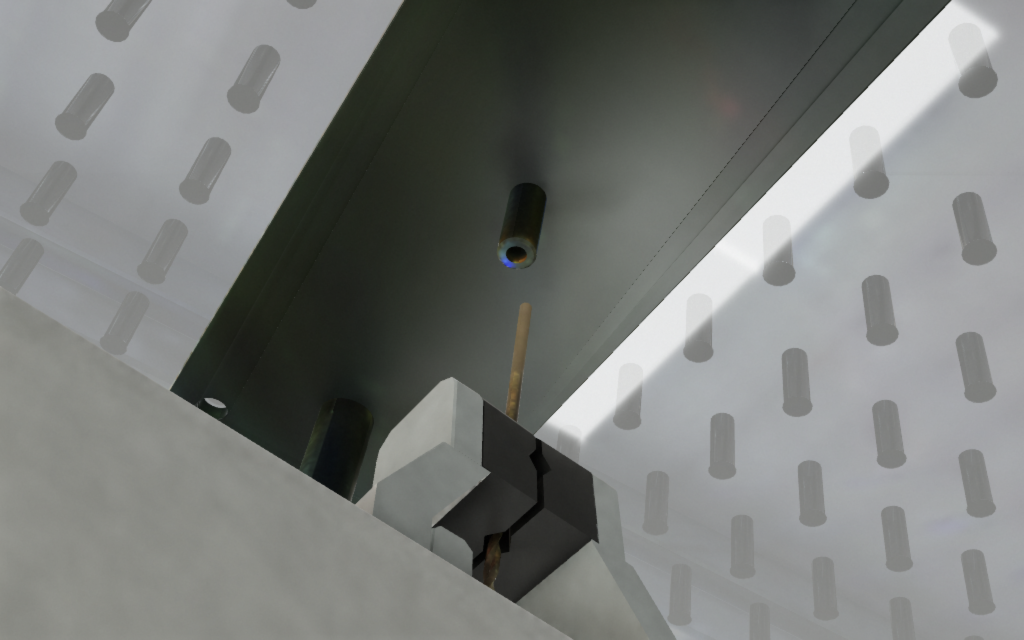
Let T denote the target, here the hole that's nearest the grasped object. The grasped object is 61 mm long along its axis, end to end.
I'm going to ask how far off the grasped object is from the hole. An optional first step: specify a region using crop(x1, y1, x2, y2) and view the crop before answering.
crop(440, 220, 660, 440)
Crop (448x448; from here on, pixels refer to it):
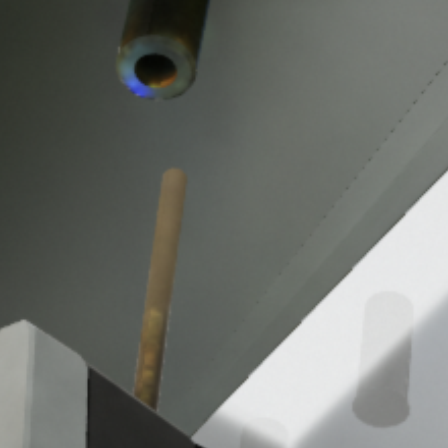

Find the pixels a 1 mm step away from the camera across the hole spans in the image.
9.3

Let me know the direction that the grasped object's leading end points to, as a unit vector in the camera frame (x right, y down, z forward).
[0.09, -0.62, 0.78]

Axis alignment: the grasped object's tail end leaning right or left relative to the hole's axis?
Right

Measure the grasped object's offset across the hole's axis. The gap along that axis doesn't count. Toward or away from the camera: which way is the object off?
Away from the camera

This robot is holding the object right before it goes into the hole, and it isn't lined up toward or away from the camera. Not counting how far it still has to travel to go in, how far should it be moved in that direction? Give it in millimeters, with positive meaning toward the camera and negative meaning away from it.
+2.0 mm

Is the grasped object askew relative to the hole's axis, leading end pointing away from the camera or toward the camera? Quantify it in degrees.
Away, 3°

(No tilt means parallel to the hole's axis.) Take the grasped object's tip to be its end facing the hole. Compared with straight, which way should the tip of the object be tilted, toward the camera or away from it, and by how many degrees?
Toward the camera, 3°

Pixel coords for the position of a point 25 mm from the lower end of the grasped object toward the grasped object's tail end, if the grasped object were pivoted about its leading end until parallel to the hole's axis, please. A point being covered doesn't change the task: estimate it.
[134, 397]

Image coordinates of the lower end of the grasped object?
[175, 176]

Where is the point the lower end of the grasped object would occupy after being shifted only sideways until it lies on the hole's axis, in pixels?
[139, 150]

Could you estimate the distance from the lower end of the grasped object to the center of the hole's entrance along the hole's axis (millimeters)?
10.3 mm

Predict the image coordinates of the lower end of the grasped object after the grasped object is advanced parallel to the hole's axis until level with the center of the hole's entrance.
[189, 96]

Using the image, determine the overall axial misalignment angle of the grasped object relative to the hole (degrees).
4°
